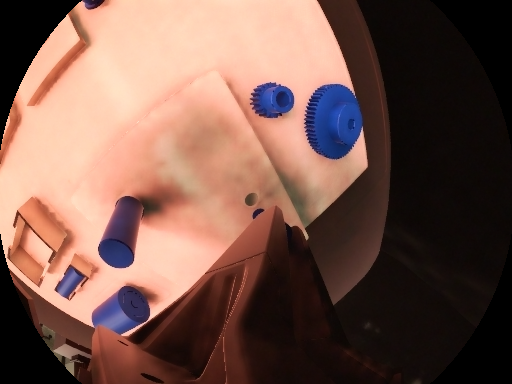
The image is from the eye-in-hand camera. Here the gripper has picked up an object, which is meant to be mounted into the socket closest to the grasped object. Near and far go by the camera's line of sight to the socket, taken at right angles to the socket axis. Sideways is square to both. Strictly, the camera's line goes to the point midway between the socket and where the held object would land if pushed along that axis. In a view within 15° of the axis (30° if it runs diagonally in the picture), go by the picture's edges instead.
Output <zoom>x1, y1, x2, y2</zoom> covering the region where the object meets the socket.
<zoom>200, 150, 300, 250</zoom>
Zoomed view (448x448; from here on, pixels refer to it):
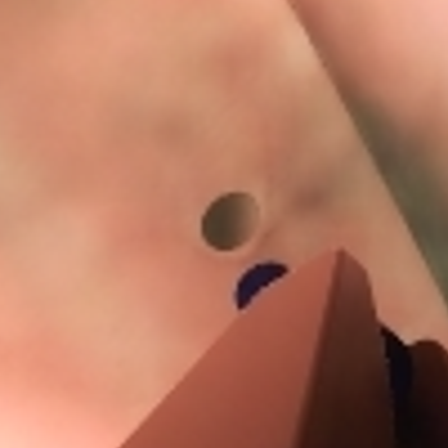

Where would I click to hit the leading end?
x=265, y=290

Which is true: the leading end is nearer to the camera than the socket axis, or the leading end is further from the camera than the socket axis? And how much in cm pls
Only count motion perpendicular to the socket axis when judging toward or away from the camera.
Further, 0.08 cm

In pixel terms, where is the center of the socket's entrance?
x=232, y=222

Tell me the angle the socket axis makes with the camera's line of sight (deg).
36°

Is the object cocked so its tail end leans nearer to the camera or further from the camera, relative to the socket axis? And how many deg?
Can't tell exactly from this view: probably between 41° nearer and 10° nearer. A closer look or another angle would help.

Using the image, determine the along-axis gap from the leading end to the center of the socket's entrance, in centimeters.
1.45 cm

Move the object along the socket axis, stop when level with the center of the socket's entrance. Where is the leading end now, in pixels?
x=219, y=239

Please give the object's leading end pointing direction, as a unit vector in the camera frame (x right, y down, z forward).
[-0.29, -0.21, 0.93]
